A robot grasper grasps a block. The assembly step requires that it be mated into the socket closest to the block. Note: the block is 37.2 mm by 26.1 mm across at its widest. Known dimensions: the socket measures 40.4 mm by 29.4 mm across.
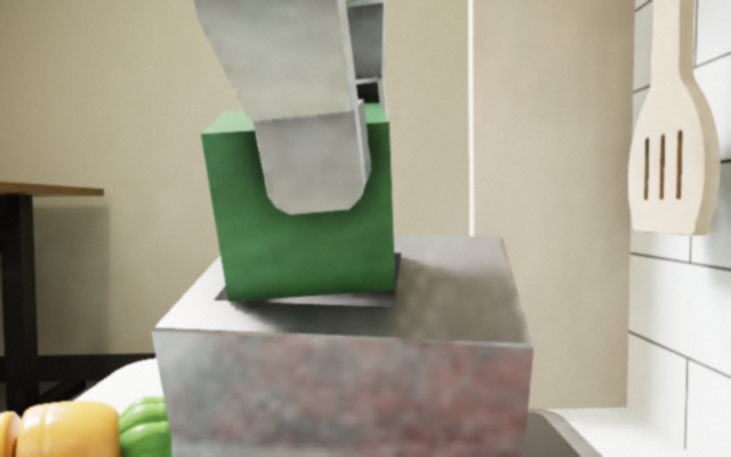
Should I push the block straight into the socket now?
Not yet. Turn the block 10 deg clockwise, as seen from its tail end. Then slide it straight in.
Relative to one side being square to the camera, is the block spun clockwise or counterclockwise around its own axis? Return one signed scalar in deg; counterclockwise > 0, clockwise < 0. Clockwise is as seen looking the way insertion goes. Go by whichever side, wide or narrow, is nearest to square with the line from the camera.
-4
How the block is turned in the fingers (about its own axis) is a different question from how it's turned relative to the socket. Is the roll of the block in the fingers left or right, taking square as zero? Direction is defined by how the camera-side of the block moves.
Right
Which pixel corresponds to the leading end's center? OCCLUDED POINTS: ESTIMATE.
(314,270)
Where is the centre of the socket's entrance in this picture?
(315,274)
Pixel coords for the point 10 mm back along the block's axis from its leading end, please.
(310,232)
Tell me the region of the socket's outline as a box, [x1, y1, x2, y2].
[213, 249, 401, 307]
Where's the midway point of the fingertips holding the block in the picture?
(342,176)
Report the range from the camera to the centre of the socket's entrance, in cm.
13.6 cm
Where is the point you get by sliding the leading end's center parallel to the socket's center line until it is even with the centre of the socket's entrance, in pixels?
(314,274)
